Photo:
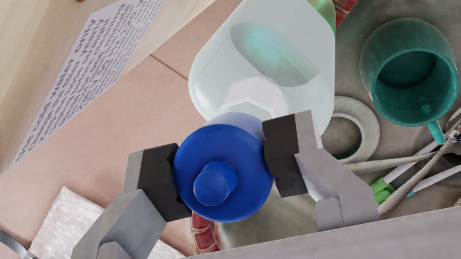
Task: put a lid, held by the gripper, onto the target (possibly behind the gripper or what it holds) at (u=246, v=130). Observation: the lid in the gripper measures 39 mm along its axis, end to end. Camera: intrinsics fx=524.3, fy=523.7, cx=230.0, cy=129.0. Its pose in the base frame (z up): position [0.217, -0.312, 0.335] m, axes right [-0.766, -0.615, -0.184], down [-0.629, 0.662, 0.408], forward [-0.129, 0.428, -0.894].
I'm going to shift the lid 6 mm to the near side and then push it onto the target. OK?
Not yet. Swing the lid's back end 5° right and 12° to the far side, pivoting on its leading end. Then make that move, and slide it straight on.
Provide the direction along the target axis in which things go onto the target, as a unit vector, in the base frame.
[0.00, 0.00, -1.00]
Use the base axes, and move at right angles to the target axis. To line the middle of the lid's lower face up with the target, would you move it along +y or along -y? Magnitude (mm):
6 mm -y
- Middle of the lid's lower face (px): (236, 155)
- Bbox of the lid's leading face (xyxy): [193, 111, 280, 197]
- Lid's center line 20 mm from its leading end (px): (223, 171)
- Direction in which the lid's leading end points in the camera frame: [0.19, -0.19, 0.96]
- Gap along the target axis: 7 mm
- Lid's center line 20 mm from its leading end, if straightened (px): (224, 186)
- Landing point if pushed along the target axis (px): (239, 146)
